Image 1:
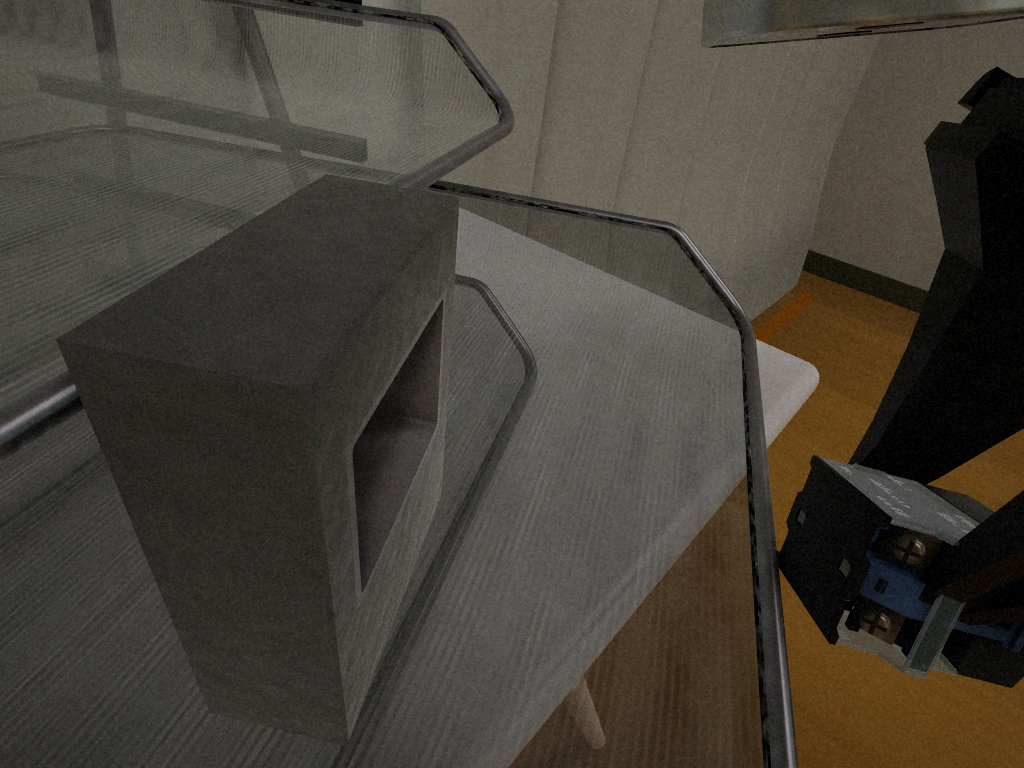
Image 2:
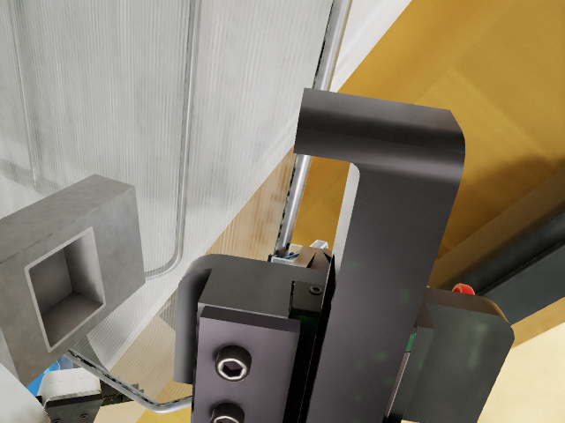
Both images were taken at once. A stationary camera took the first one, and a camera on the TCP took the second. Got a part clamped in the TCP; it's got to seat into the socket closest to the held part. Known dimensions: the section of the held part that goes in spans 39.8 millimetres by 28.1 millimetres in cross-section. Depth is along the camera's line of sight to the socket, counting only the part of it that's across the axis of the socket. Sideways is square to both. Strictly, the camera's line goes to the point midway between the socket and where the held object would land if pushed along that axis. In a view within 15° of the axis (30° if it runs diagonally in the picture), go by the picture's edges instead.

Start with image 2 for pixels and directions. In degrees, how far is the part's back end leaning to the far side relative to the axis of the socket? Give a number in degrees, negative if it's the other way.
3

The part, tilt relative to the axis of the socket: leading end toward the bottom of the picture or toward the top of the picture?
down

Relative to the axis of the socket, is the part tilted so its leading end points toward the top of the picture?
no

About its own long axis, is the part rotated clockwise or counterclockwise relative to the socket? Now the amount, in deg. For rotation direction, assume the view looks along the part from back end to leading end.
21° clockwise

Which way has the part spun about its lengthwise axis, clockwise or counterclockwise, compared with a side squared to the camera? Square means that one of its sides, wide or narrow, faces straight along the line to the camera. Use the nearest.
counterclockwise

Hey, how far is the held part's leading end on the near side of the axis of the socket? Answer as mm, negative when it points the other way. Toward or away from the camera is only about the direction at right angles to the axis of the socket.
-2.1

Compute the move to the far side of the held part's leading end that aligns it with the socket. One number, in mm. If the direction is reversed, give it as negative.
-2.1

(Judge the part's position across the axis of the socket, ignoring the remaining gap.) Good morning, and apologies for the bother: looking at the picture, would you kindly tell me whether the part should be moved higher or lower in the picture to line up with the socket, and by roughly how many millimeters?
Lower, by 30.2 mm

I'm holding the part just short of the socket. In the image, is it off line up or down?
up
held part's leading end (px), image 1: [820, 539]
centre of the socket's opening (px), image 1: [406, 433]
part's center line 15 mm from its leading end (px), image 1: [889, 557]
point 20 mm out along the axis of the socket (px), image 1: [518, 456]
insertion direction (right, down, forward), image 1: [-0.98, -0.19, 0.07]
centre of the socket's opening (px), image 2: [70, 289]
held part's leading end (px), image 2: [271, 285]
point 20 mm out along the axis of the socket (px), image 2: [106, 303]
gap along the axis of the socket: 85.7 mm
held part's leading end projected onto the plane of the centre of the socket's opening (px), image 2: [104, 227]
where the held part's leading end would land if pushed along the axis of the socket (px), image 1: [432, 459]

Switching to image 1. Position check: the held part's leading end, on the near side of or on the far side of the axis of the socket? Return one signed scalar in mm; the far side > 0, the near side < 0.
30.0
